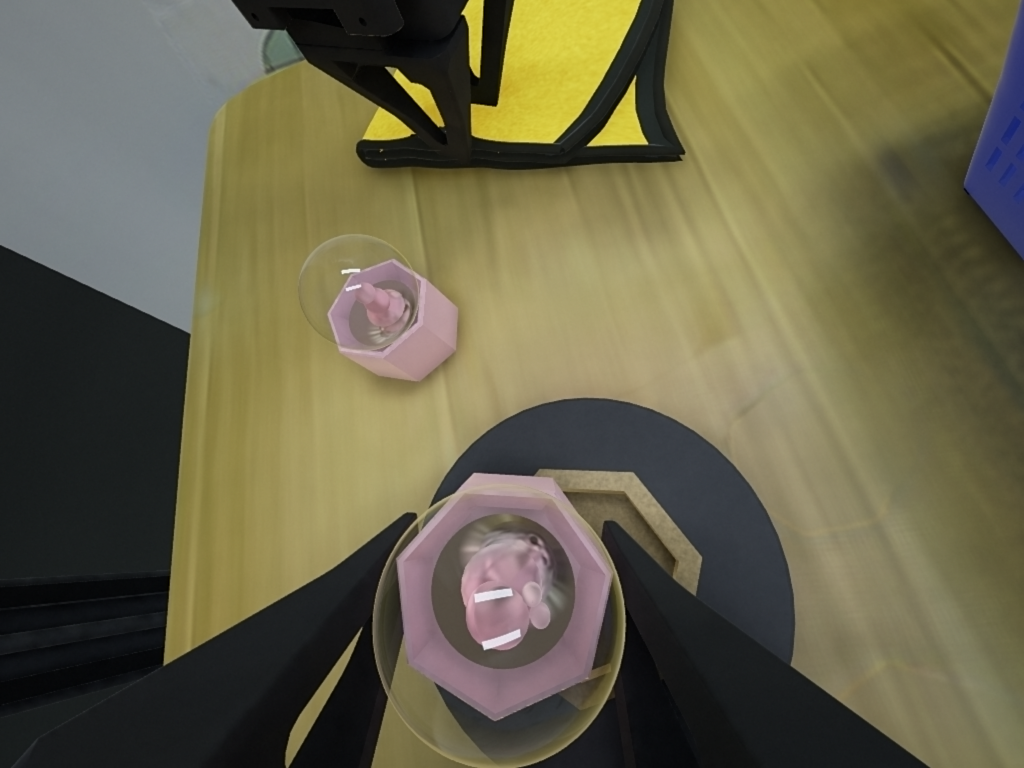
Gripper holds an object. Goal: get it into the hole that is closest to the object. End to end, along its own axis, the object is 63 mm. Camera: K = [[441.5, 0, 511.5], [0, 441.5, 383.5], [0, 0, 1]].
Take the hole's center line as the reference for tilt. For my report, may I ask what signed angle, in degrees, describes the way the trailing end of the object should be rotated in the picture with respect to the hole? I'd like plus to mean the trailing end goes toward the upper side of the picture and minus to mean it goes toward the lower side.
+7°
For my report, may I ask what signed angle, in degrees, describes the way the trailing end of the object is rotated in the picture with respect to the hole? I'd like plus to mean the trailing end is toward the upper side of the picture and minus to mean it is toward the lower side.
-7°
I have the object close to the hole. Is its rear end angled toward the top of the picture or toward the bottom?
Bottom
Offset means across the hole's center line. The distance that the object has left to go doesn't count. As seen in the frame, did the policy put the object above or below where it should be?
Above
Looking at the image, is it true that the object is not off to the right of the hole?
Yes
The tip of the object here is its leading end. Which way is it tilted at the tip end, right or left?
left
